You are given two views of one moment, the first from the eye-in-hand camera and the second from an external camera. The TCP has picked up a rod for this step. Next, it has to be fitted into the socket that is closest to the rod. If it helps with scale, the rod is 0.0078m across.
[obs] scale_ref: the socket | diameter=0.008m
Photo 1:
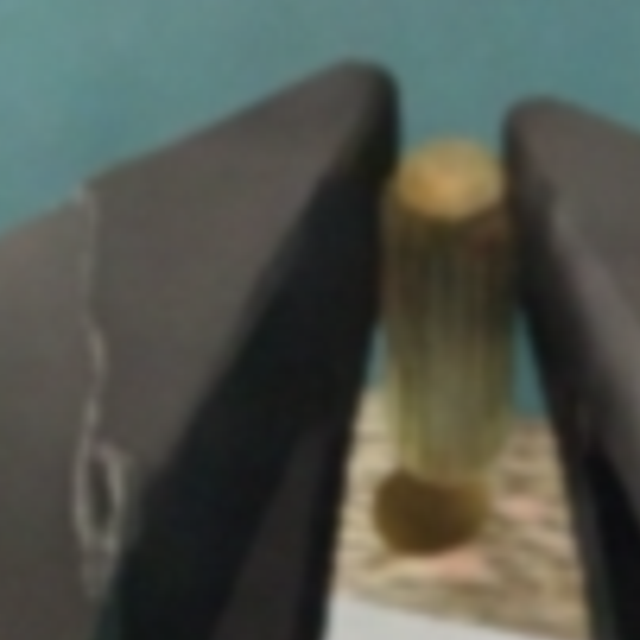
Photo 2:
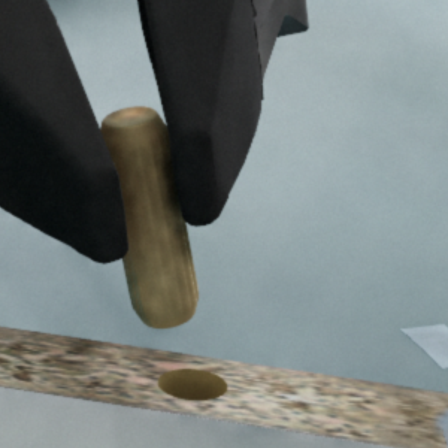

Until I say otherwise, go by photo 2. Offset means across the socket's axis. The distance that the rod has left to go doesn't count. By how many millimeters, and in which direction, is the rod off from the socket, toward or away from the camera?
1.0 mm away from the camera
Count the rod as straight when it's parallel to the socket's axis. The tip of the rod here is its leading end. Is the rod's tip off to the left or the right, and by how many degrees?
The right, 15°
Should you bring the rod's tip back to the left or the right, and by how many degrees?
The left, 15°
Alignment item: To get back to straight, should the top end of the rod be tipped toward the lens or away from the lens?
The top end should be tipped 3° away from the lens.
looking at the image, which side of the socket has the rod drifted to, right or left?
left
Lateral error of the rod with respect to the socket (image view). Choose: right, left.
Left
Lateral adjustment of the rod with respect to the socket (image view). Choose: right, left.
Right
